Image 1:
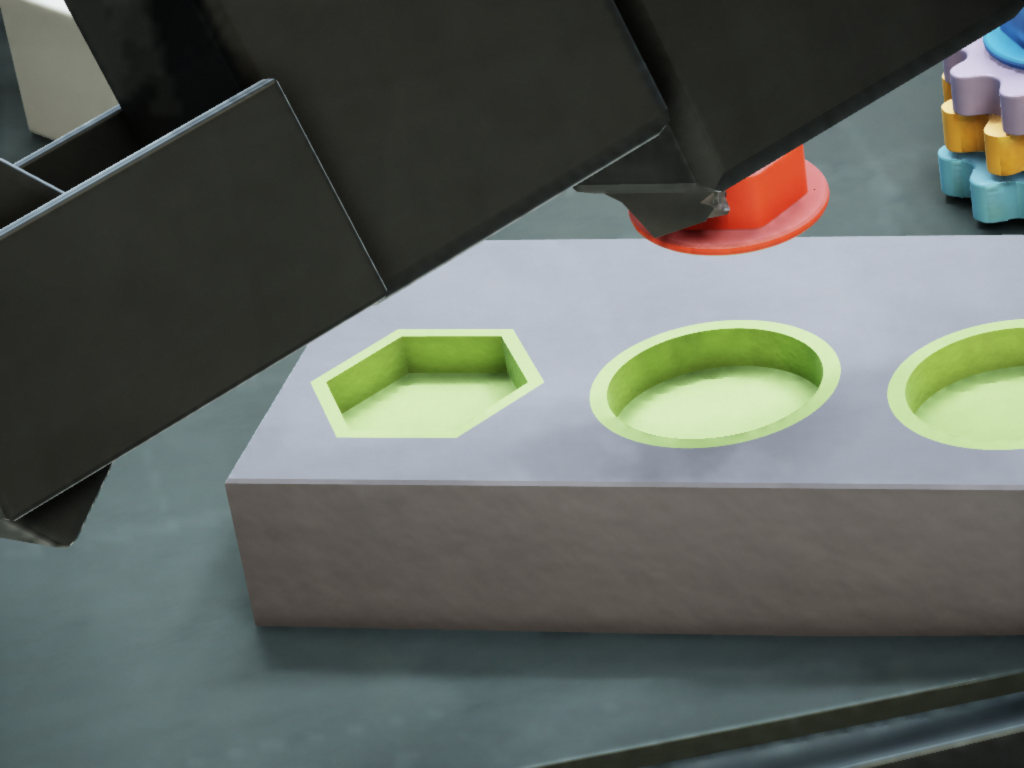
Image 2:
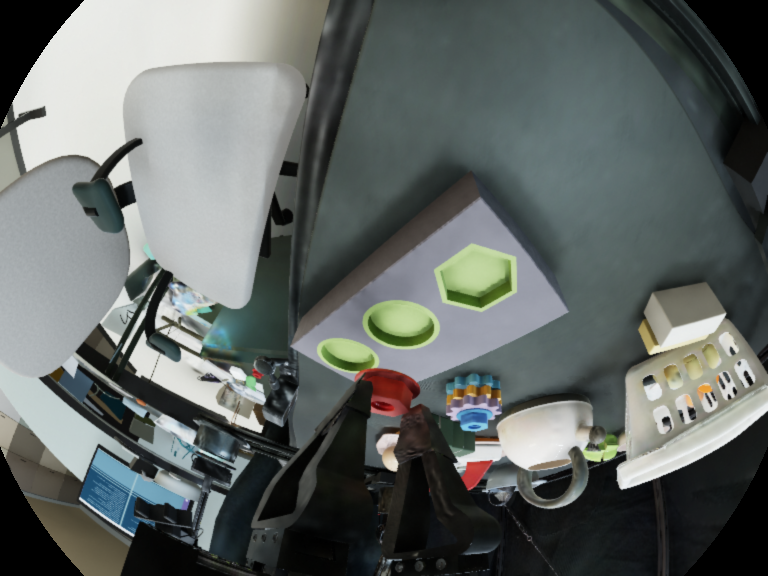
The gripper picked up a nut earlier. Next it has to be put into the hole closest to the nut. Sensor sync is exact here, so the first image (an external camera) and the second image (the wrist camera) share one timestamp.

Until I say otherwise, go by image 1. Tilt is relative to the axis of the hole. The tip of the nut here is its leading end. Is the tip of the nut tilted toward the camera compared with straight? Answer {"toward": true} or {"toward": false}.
{"toward": false}

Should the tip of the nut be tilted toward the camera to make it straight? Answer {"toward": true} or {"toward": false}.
{"toward": true}

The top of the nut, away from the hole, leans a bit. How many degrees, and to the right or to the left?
2° to the right

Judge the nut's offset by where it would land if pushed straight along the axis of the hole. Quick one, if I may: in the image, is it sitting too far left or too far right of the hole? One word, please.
right
